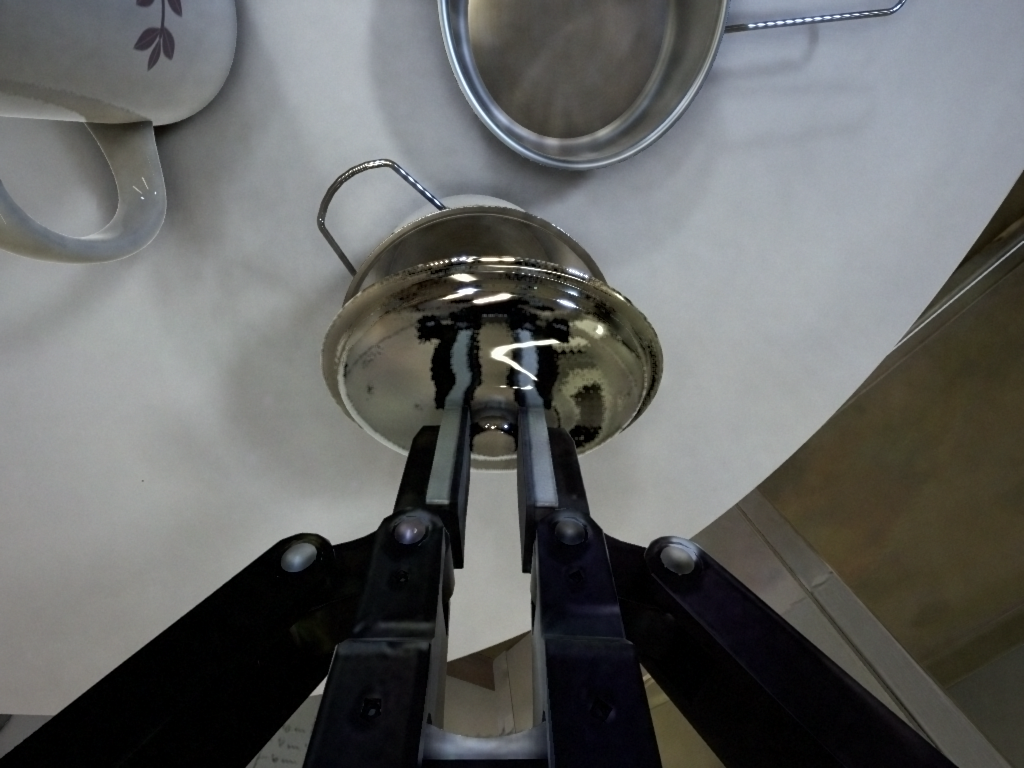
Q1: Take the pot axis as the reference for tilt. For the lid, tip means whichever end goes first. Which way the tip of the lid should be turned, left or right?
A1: It should be turned to the left.

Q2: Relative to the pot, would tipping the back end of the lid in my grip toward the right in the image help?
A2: Yes

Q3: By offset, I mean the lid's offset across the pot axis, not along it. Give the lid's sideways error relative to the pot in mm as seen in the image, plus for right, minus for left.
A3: +1.0 mm

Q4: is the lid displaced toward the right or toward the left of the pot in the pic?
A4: toward the right

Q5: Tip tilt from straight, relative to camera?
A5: 24° toward the camera.

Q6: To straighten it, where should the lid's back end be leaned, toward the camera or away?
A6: It should be leaned toward the camera.

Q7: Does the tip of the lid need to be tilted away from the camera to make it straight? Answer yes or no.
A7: yes
